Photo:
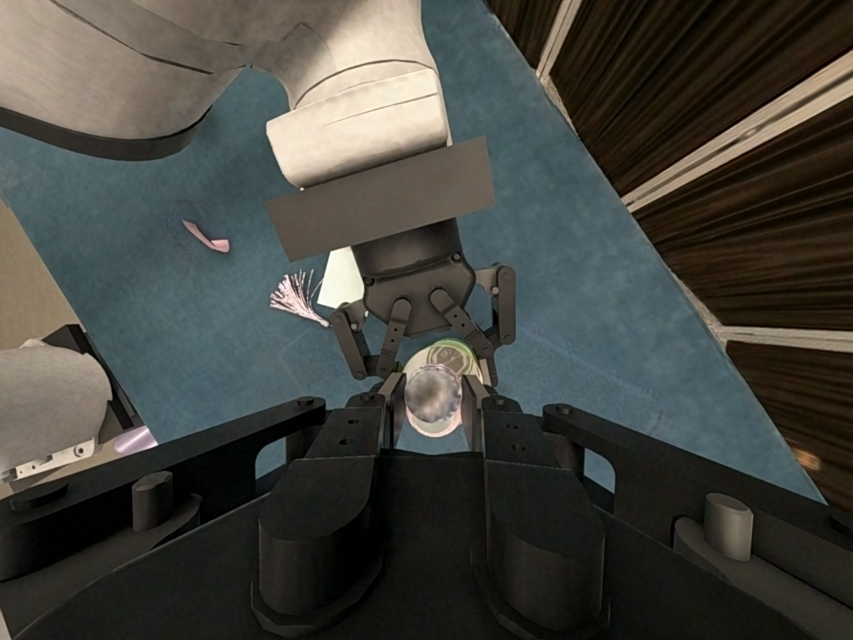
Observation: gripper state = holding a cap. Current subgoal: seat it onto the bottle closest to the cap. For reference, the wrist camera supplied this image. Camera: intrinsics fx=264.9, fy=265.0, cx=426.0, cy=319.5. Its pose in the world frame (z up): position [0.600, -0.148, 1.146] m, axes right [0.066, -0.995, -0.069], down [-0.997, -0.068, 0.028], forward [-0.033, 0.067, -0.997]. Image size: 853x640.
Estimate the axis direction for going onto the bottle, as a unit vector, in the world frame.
[0.00, 0.00, -1.00]
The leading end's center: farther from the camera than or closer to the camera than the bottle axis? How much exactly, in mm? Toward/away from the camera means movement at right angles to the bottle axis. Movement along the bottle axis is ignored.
Closer, 13.4 mm
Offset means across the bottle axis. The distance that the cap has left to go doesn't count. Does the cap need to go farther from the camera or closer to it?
Farther from the camera, by 13.4 mm.
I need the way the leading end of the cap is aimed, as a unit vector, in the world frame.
[0.00, 0.04, -1.00]
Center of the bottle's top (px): x=432, y=413
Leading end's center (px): x=433, y=391
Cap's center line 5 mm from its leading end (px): x=433, y=394
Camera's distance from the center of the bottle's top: 14.8 cm
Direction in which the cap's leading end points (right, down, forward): [0.03, -0.03, 1.00]
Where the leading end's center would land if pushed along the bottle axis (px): x=434, y=388
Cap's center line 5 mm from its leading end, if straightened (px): x=433, y=394
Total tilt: 2°
